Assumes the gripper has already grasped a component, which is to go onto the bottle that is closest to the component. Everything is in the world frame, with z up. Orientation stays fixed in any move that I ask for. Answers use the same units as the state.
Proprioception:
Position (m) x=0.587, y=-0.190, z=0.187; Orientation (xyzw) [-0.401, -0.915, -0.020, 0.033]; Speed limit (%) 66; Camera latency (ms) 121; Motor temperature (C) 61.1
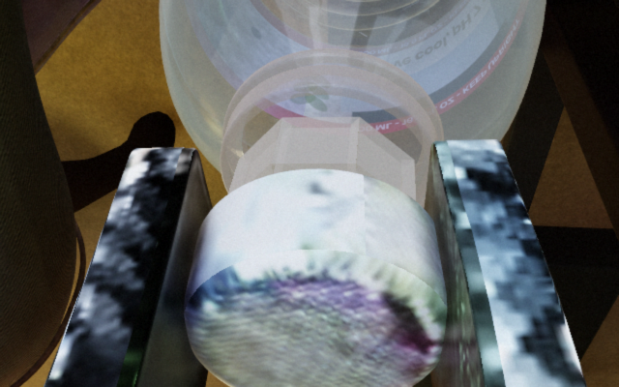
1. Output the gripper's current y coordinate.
-0.190

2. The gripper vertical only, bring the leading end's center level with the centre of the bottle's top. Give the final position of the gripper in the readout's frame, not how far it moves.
x=0.587, y=-0.190, z=0.185
